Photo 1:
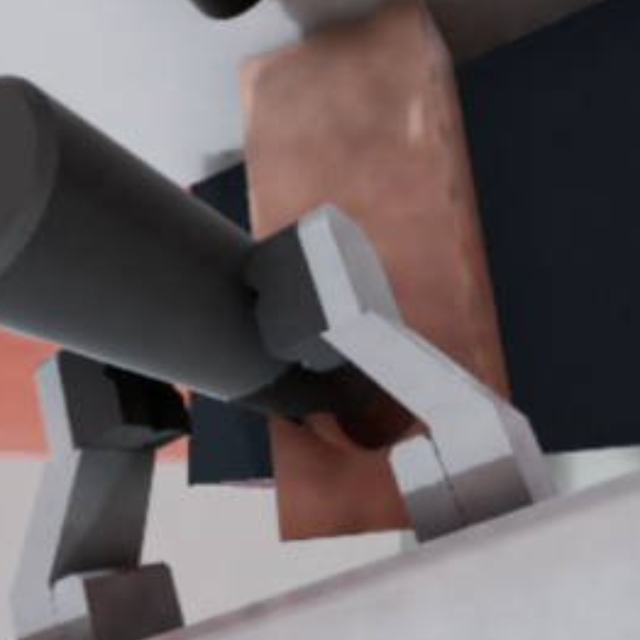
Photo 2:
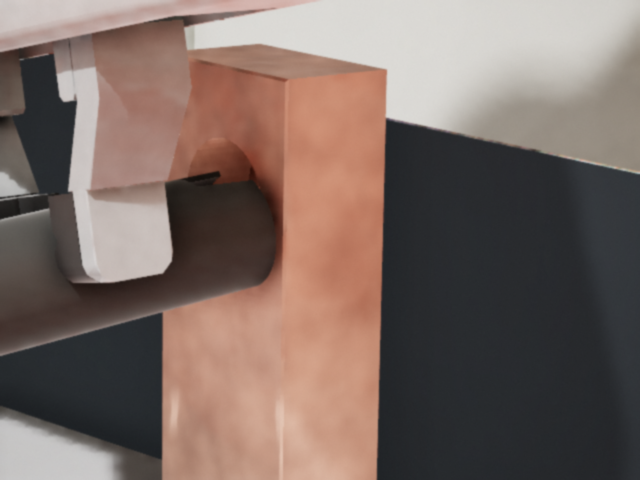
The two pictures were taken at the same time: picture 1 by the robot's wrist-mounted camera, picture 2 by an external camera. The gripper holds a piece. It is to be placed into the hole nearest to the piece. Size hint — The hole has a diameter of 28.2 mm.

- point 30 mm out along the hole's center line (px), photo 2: (105, 219)
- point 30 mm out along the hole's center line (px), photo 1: (296, 356)
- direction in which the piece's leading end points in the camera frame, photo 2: [0.77, -0.20, 0.60]
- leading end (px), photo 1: (323, 365)
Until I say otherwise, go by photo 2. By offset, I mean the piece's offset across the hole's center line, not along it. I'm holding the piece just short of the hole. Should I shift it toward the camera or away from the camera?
I should shift it away from the camera.
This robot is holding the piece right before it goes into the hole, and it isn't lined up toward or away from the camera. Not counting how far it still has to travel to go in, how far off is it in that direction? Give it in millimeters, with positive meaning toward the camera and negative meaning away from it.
+5.8 mm
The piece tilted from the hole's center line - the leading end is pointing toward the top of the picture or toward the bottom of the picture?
up
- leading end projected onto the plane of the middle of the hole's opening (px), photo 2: (243, 227)
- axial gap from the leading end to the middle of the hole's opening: 1.2 mm
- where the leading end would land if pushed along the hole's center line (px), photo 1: (326, 365)
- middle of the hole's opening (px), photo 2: (223, 202)
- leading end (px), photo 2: (238, 228)
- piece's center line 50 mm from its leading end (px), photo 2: (38, 278)
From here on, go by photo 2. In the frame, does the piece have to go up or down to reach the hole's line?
It has to go up in the frame.
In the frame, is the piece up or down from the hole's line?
It's down from the line in the frame.
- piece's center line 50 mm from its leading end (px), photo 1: (179, 293)
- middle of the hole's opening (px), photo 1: (361, 379)
